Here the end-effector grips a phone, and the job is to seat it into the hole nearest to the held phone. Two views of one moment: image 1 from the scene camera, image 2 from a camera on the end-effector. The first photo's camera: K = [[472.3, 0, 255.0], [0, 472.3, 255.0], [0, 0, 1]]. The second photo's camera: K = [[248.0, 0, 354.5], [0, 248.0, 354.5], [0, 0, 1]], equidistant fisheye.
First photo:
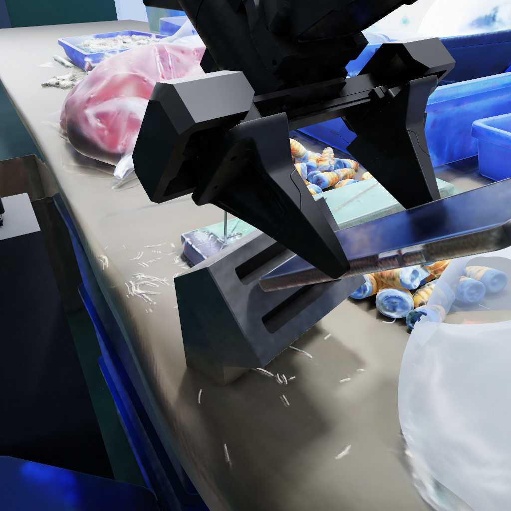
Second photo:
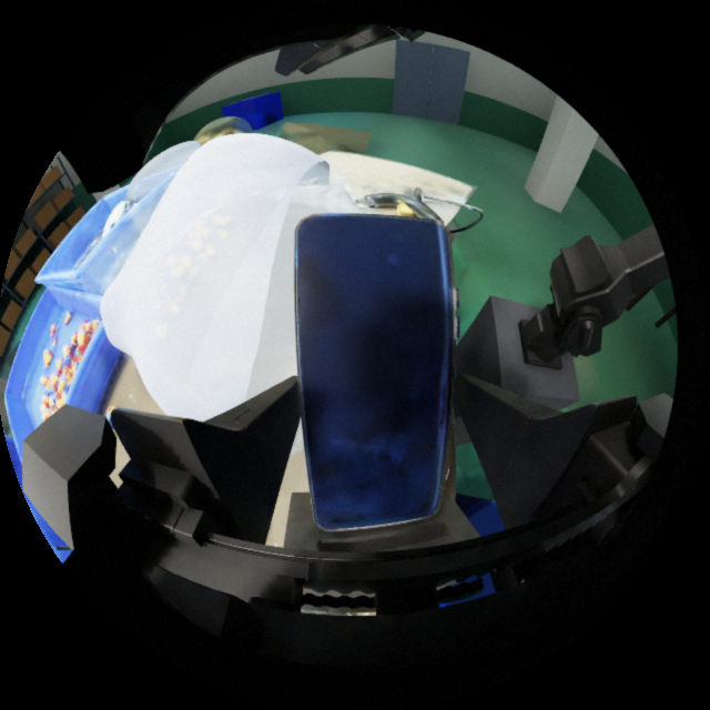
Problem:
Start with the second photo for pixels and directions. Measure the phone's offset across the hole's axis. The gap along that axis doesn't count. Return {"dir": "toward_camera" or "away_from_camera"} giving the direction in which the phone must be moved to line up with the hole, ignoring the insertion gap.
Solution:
{"dir": "toward_camera"}
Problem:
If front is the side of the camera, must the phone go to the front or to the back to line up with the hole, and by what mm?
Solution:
To the front, 10 mm.
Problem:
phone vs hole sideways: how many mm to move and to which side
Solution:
4 mm, right
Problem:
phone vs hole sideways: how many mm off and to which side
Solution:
4 mm, left
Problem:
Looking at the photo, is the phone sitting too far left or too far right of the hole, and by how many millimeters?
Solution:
Too far left, 4 mm
